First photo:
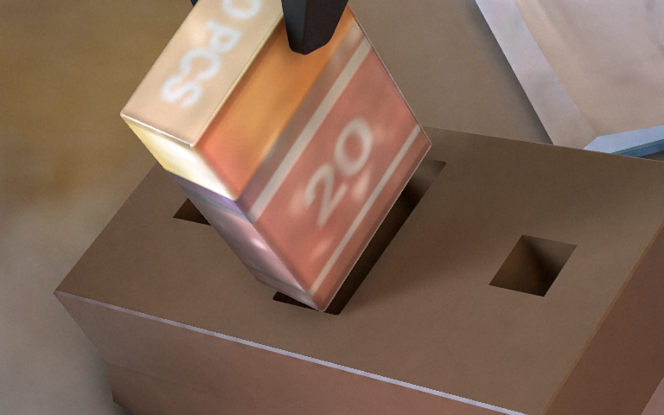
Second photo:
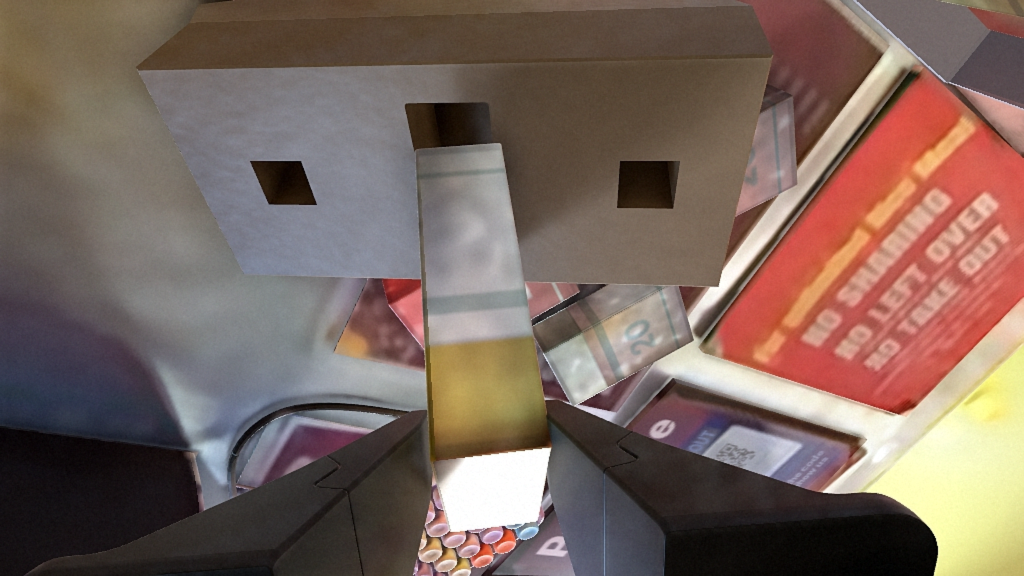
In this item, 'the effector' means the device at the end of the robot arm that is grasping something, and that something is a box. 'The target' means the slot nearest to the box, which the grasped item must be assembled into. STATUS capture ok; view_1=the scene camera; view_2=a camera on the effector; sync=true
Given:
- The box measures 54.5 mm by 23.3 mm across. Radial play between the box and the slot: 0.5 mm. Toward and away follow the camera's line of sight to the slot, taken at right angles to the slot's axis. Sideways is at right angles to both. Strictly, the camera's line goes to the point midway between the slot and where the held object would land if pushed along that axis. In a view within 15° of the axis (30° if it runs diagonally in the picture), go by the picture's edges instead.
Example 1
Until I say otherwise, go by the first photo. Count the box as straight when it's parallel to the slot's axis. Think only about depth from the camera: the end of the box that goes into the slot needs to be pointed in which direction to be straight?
Toward the camera
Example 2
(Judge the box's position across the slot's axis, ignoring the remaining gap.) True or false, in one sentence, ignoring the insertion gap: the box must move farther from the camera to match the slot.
True, it must move farther from the camera.
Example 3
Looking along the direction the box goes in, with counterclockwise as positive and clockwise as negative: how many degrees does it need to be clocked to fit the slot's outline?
5°
